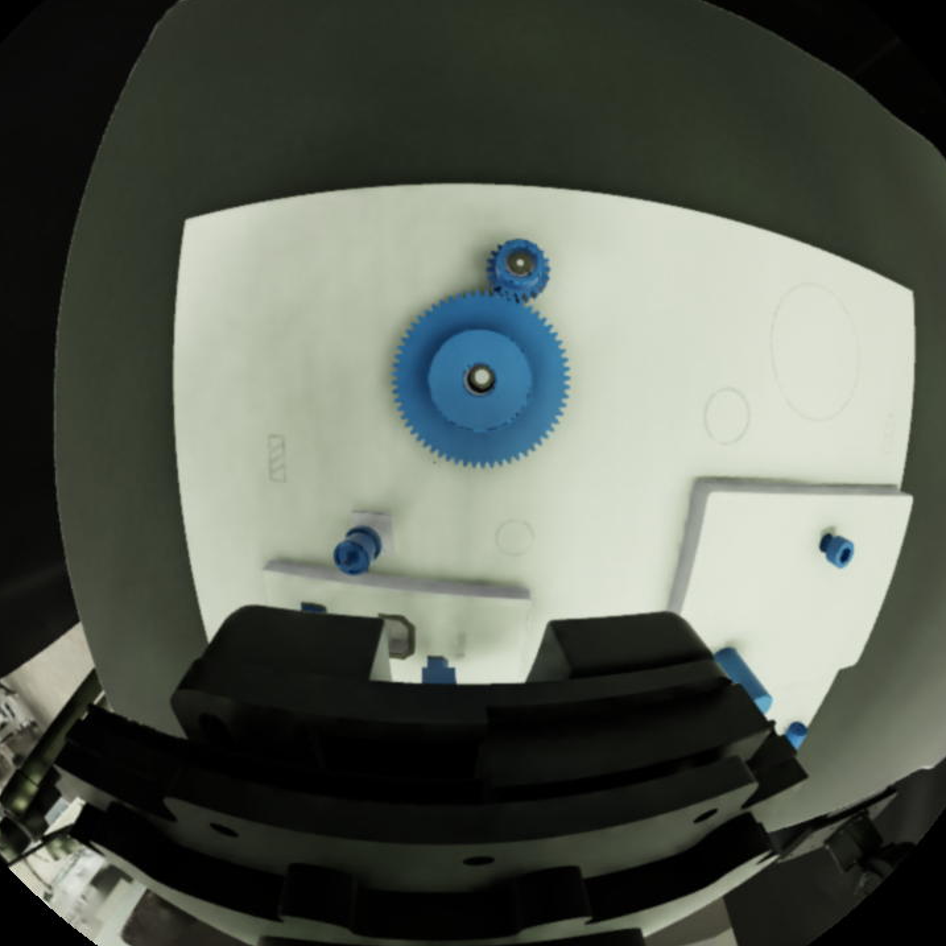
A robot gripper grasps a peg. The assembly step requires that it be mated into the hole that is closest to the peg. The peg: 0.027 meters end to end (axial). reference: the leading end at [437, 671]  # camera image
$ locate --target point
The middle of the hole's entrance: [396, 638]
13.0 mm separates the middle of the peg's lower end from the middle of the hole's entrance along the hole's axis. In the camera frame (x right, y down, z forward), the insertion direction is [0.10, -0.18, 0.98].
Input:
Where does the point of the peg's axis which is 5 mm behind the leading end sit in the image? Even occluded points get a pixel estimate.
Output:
[437, 679]
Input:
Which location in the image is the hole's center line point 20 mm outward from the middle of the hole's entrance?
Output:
[385, 666]
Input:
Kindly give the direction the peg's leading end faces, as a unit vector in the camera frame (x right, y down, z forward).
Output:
[-0.04, -0.15, 0.99]
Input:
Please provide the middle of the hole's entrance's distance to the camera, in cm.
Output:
18.5 cm
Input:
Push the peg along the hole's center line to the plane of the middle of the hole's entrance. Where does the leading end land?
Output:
[441, 653]
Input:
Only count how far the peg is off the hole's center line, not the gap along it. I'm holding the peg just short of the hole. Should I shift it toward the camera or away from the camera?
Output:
I should shift it toward the camera.
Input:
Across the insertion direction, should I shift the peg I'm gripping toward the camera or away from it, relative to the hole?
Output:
I should shift it toward the camera.
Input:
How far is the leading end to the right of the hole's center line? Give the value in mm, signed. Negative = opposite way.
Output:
19.9
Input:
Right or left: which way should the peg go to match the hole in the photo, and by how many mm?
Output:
Left, 19.9 mm
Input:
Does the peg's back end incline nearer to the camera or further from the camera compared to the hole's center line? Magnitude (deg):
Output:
Nearer, 3 degrees
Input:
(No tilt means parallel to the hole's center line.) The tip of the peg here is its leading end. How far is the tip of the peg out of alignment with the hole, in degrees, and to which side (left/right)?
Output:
7 degrees, left
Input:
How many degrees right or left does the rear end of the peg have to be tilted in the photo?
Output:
7° left.
